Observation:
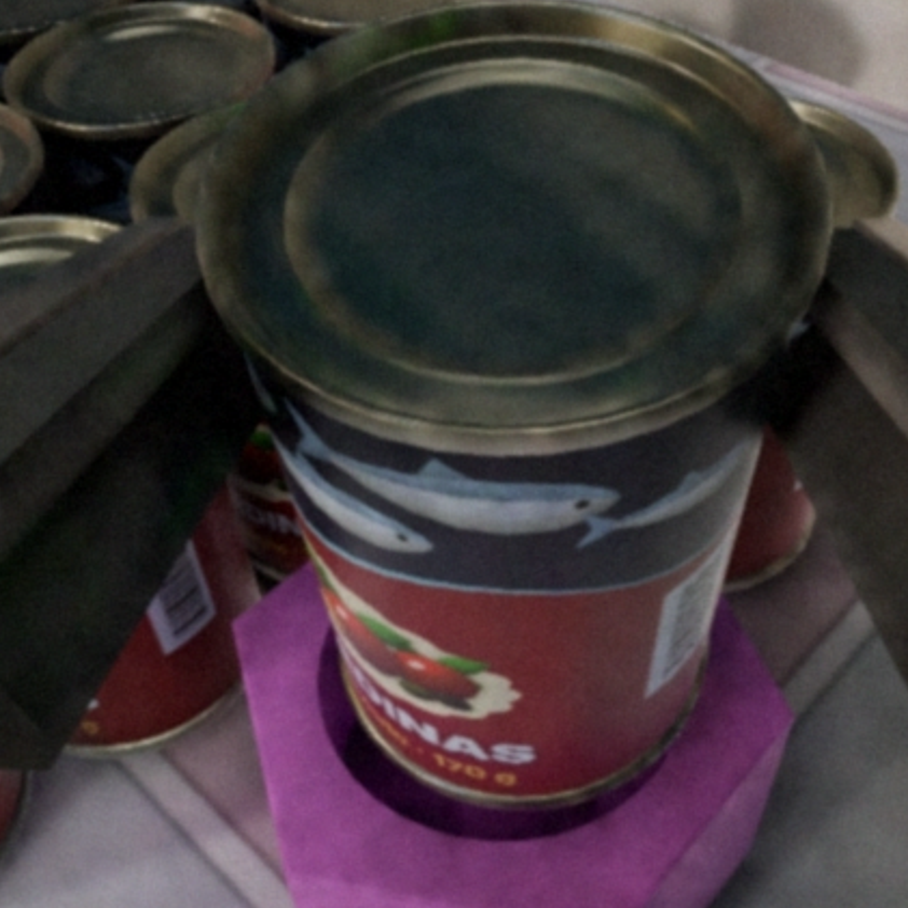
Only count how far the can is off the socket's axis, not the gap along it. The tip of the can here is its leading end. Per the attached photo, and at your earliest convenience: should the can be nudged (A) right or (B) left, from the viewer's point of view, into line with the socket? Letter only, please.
B
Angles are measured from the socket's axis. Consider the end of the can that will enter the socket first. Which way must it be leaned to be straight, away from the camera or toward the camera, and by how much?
Toward the camera, 9.5°
